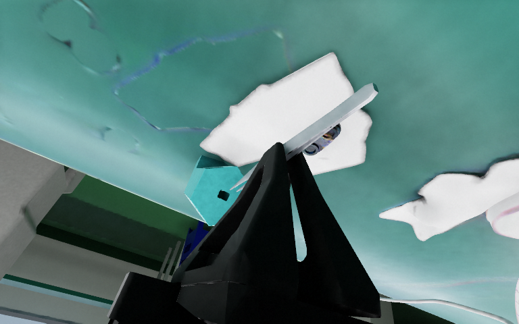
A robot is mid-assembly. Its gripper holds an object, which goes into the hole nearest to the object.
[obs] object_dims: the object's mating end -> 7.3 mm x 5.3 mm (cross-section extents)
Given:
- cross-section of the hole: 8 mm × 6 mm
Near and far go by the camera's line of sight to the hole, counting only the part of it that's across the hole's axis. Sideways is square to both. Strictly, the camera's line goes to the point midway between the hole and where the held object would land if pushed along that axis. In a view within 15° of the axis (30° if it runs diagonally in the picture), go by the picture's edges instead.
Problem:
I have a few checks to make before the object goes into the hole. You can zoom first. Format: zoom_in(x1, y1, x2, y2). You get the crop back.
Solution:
zoom_in(180, 140, 280, 240)
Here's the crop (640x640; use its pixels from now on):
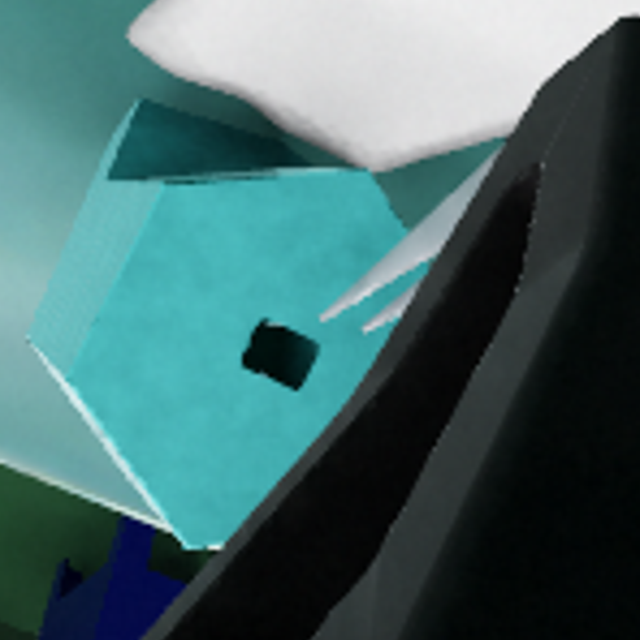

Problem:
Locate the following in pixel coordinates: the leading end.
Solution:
[343, 324]

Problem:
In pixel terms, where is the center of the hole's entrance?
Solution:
[280, 354]

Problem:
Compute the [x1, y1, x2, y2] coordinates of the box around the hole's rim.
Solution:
[237, 315, 323, 393]

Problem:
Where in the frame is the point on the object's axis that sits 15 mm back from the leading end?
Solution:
[407, 277]

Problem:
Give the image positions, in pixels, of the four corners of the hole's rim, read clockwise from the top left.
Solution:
[260, 315], [323, 344], [300, 393], [237, 365]

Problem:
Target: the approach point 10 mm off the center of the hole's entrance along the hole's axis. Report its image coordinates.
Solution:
[303, 364]

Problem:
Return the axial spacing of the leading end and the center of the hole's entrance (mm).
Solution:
3 mm

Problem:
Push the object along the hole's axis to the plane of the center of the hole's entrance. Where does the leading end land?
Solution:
[336, 321]

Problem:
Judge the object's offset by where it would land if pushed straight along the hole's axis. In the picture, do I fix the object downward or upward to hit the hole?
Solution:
Fix it downward in the picture.

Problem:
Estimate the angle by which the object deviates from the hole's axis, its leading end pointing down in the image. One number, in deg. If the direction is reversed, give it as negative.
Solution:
26

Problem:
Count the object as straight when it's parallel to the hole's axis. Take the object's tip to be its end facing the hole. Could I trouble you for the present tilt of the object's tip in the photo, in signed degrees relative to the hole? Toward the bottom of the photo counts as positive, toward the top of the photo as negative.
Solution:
+26°

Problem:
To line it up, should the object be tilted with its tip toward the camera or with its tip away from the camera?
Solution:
Tilt it 3° with its tip away from the camera.

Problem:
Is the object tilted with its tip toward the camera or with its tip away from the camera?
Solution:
It's tilted 3° with its tip toward the camera.

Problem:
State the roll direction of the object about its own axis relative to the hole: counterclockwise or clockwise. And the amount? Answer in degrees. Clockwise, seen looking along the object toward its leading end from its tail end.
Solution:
Counterclockwise, 10°

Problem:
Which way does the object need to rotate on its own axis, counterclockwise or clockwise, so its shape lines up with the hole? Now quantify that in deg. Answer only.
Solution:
Clockwise, 10°

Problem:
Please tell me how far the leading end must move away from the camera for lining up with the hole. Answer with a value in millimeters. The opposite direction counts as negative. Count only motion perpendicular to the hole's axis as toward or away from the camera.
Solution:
-5

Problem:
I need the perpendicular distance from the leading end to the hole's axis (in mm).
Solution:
7 mm
